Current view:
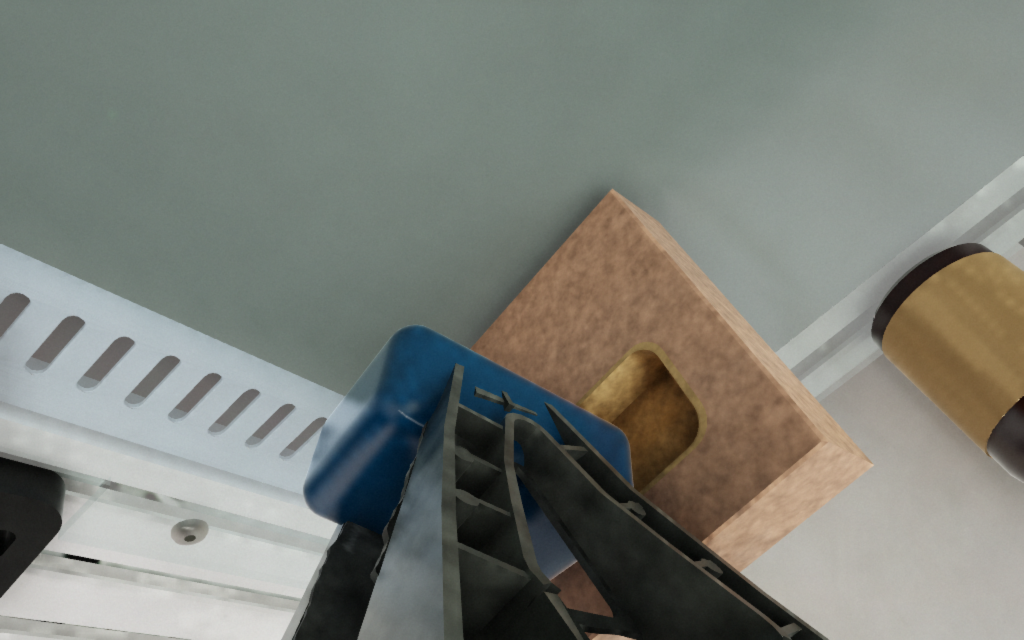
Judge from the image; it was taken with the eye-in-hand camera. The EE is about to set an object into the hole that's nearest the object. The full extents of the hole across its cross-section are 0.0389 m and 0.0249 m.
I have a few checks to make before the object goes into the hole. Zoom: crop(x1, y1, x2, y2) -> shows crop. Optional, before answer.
crop(210, 120, 730, 640)
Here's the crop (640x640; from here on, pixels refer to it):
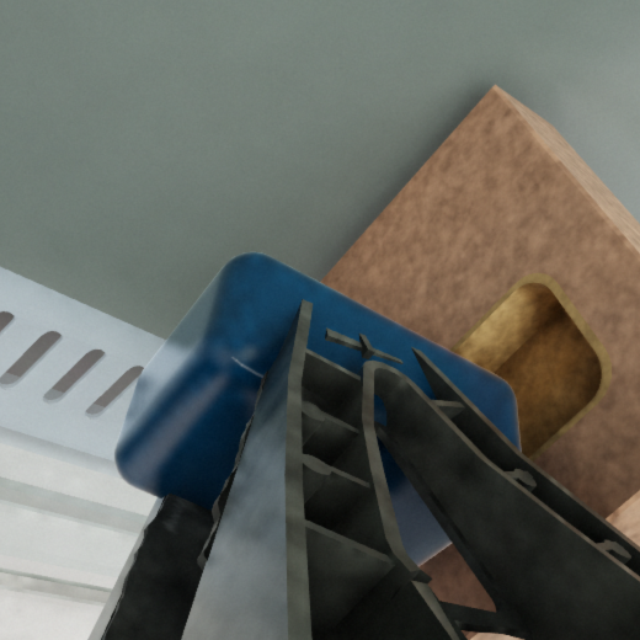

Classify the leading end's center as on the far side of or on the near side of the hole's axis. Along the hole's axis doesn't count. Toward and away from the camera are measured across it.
Near side

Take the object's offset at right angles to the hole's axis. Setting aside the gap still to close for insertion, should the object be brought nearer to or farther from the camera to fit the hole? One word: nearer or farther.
farther

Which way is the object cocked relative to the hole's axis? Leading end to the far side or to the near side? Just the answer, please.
Near side

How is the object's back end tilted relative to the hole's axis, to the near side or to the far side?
Far side

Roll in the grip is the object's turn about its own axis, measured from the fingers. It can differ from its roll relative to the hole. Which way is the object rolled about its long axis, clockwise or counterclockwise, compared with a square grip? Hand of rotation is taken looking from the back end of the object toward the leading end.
Clockwise

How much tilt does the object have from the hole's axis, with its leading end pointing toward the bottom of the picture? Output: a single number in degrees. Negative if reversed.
+9

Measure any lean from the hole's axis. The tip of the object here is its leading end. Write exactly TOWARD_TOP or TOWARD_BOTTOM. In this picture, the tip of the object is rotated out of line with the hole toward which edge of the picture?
TOWARD_BOTTOM

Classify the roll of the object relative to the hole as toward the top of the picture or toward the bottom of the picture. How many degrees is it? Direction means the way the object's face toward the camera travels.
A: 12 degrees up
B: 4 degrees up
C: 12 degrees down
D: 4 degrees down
C

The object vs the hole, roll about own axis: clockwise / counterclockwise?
Clockwise

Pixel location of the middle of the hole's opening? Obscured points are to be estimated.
(489, 400)

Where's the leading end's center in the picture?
(457, 492)

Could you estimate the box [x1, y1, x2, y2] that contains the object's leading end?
[394, 388, 533, 592]

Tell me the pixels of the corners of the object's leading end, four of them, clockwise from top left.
(398, 489), (523, 388), (533, 495), (394, 592)

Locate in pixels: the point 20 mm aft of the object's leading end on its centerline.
(349, 442)

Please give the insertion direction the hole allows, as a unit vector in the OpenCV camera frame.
[0.70, 0.32, 0.64]

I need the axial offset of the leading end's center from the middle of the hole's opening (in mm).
5.6

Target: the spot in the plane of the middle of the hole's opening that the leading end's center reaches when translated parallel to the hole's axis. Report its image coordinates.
(480, 497)

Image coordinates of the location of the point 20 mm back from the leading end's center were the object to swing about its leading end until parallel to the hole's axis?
(367, 470)
